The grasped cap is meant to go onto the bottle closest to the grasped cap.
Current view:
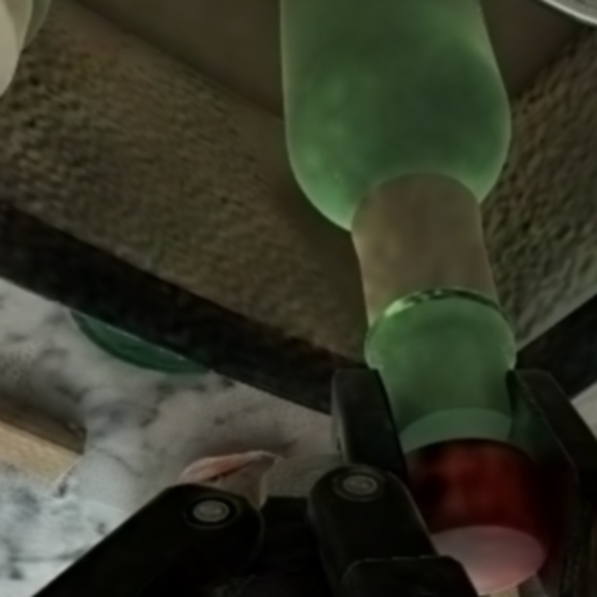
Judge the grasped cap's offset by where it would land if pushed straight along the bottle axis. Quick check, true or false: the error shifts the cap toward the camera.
True

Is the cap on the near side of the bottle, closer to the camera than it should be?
Yes

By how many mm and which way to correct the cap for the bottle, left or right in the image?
1 mm right

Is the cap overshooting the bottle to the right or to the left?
left

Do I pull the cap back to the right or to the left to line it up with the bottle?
right

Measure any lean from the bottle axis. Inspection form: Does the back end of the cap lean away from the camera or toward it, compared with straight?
The back end leans 3° away from the camera.

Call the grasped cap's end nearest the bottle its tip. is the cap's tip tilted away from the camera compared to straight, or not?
no

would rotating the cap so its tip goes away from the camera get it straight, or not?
yes
